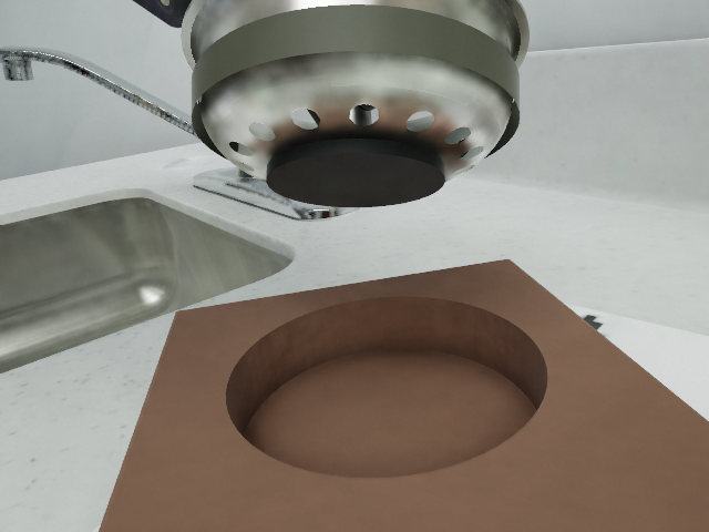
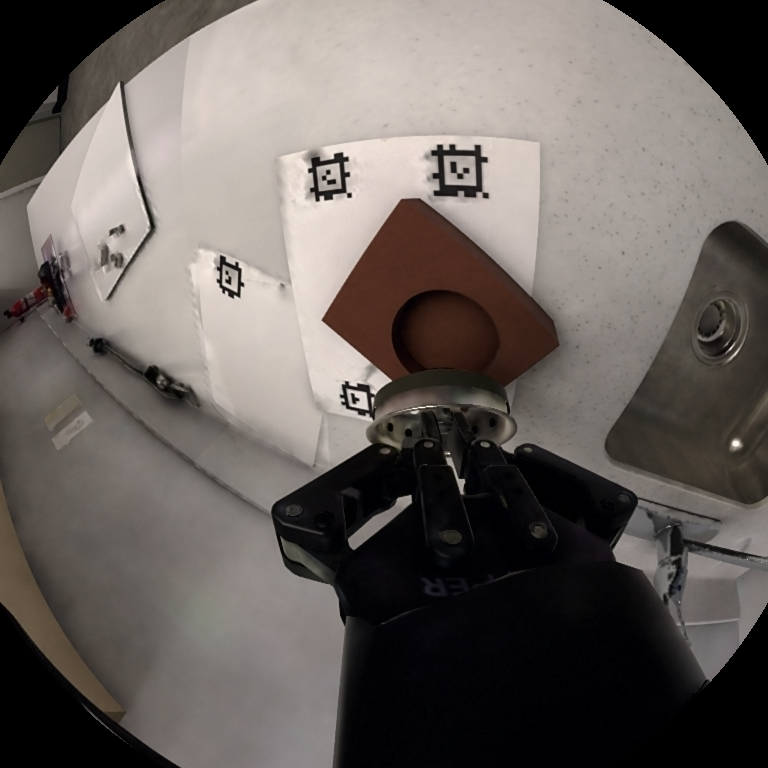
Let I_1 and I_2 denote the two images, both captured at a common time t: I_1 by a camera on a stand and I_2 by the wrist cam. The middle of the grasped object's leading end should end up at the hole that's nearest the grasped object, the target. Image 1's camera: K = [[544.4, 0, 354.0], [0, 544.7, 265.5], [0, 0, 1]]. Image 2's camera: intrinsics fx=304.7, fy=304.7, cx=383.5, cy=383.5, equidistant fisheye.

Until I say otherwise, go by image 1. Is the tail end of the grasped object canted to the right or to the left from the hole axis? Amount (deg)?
right, 5°

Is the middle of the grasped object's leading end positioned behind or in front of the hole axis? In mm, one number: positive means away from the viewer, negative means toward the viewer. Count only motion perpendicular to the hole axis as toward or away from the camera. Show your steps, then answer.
Image 1: leading end at (355, 184), hole at (382, 363)
Image 2: leading end at (439, 386), hole at (443, 343)
Let g be the gap along the axis, d the offset away from image 1's camera, and s the offset to the right in image 1
s ≈ -2.1 mm
In image 1 it looks 42.1 mm out along the axis: 0.85 g + 0.53 d = 42.1
In image 2 it looks 9.4 mm across the axis (right is positive): 0.9 d - 0.43 s = 9.4
Solving: g = 43.6 mm, d = 9.4 mm
Answer: 9.4

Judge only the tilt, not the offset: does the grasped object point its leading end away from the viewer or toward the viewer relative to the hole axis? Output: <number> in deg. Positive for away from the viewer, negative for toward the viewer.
-31
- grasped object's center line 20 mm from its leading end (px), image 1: (355, 105)
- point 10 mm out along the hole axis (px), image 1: (379, 328)
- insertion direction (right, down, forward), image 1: [0.10, 0.92, 0.37]
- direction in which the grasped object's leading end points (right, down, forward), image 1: [0.00, 0.99, -0.15]
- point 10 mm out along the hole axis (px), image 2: (440, 350)
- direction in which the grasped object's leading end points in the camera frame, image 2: [0.04, -0.87, 0.49]
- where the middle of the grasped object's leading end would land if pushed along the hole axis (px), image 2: (454, 351)
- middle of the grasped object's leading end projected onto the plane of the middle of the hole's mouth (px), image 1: (372, 345)
